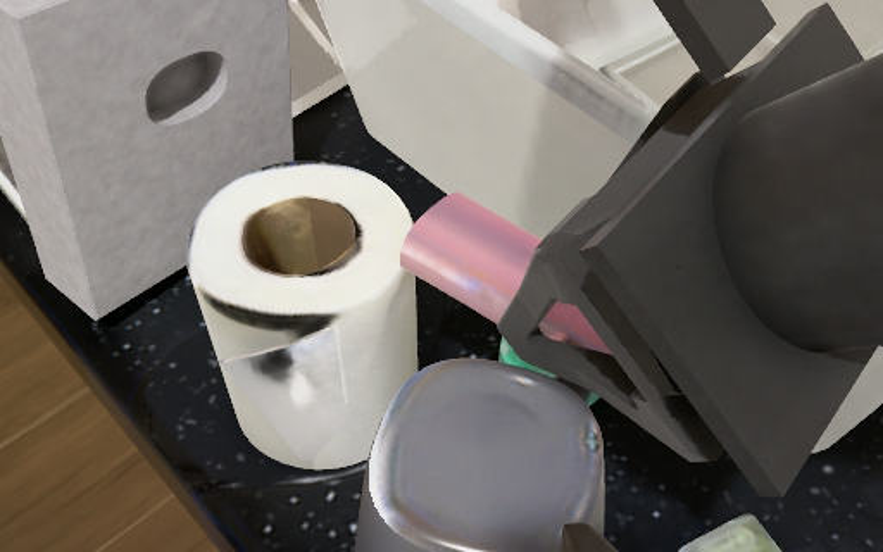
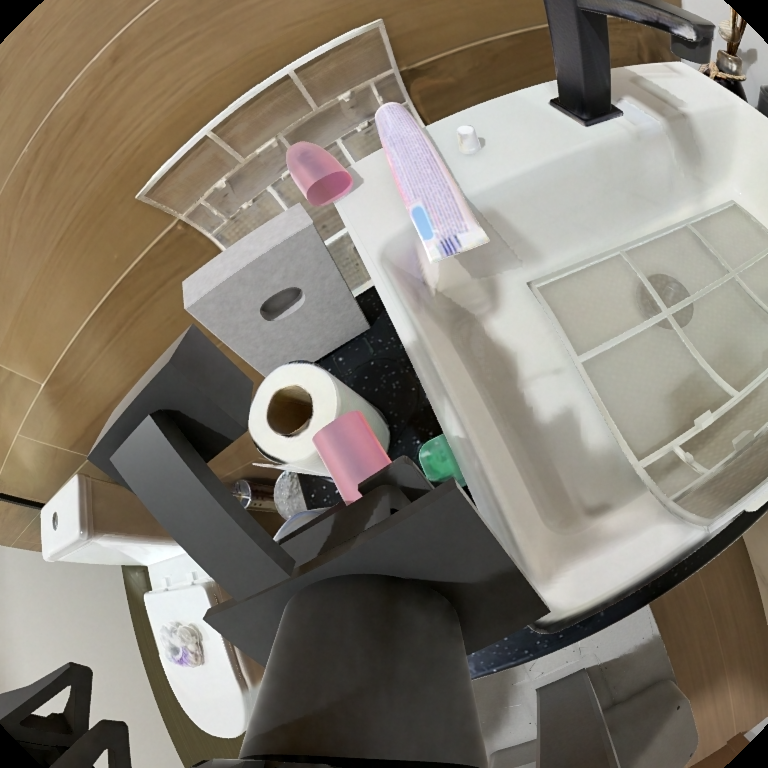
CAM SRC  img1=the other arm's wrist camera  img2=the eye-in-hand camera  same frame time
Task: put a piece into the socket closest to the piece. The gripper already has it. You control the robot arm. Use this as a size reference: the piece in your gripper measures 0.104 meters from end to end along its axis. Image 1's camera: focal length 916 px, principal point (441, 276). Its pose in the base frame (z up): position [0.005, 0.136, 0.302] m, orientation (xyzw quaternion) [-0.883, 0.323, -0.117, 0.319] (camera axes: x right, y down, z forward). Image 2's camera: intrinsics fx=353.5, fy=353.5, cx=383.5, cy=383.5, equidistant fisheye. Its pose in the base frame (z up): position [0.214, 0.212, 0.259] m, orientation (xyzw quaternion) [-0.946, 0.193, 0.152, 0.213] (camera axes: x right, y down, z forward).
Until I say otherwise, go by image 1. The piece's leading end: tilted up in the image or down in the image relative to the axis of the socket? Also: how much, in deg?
2 deg down
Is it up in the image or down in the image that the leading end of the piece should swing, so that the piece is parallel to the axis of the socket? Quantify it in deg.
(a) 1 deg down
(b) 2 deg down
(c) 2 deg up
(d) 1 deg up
c
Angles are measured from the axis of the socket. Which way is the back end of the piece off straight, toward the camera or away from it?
Away from the camera, by 3°.
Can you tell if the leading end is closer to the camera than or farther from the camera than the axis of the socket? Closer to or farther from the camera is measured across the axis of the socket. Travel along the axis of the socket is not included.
Closer
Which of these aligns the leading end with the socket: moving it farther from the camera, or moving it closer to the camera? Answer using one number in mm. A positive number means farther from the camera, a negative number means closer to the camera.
2.9
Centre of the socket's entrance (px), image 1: (188, 88)
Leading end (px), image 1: (431, 229)
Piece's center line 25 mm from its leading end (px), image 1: (493, 266)
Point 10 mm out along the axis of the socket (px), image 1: (204, 99)
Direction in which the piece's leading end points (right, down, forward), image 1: [-0.80, -0.48, 0.36]
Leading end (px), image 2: (337, 428)
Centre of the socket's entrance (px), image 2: (282, 304)
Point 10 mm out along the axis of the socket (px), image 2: (285, 312)
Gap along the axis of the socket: 124.4 mm
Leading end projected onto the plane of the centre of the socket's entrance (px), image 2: (280, 300)
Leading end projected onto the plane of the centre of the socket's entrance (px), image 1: (188, 76)
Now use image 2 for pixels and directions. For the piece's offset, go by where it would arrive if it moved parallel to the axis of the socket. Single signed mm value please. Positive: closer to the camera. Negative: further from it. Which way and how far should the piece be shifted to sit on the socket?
-4.9
